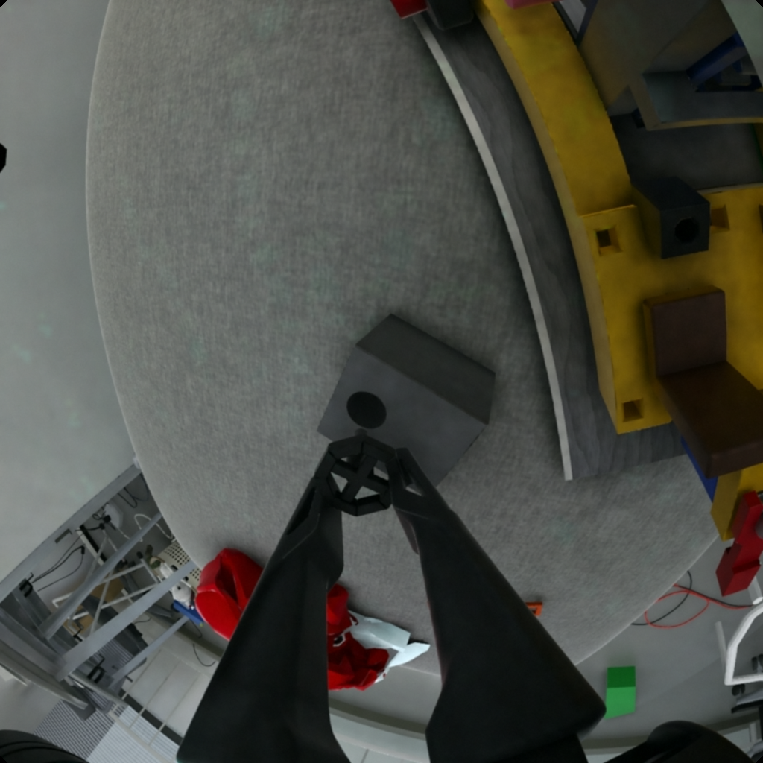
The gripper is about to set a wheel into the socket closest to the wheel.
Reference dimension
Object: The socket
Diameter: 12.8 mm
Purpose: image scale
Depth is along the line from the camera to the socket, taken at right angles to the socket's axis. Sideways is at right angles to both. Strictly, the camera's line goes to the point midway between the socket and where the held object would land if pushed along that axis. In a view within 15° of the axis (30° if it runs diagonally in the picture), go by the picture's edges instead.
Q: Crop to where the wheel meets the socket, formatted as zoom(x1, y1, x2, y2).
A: zoom(290, 360, 440, 510)
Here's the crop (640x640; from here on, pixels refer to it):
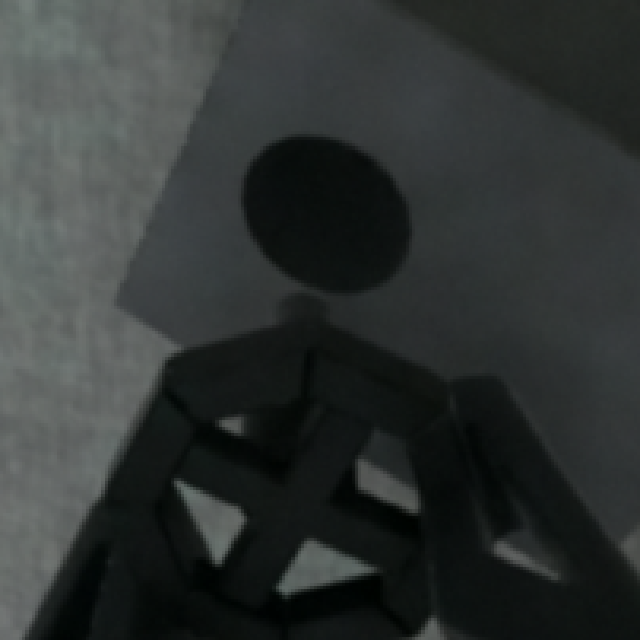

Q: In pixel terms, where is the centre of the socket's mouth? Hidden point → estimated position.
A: [324, 216]

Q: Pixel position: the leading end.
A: [302, 307]

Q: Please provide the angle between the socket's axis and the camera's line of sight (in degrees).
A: 38

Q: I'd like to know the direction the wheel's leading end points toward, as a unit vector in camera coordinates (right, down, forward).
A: [-0.04, -0.29, 0.95]

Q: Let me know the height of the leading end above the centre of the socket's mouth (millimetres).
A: 3

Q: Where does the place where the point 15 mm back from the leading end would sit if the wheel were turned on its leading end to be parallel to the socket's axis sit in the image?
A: [214, 434]

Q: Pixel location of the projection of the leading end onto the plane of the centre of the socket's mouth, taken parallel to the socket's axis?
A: [318, 283]

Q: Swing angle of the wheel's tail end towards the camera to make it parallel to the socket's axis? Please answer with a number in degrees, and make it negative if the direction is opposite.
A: -20

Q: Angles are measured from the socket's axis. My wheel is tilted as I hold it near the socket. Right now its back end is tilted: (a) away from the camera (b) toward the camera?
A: b

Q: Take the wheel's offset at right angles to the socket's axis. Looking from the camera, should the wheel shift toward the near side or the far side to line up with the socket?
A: Near side

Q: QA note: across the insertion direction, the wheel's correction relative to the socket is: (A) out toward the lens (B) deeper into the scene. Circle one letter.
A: A

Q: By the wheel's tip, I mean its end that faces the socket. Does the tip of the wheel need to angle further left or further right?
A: Further right

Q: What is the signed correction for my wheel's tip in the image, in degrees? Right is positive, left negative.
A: 13°
